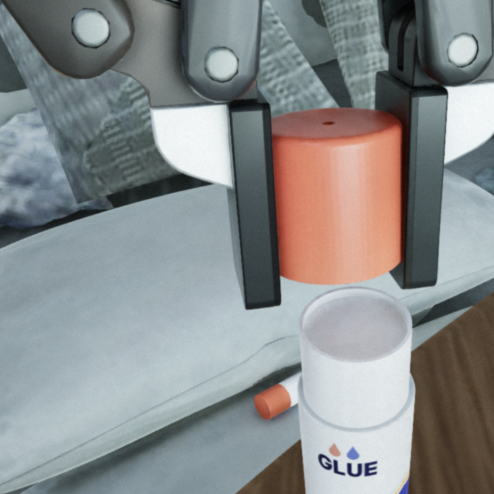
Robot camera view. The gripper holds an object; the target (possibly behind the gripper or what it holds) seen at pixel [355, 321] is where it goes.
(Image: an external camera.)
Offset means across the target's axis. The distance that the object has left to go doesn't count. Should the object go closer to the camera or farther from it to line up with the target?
Closer
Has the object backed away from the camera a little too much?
Yes
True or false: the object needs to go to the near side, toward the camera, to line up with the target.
True
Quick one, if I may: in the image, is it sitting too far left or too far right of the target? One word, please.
left
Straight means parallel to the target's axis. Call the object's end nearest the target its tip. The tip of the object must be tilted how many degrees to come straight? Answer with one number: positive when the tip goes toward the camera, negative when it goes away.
-13°
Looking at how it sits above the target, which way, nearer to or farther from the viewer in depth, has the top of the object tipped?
Away from the viewer
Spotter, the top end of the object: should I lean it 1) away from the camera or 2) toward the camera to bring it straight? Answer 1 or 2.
2
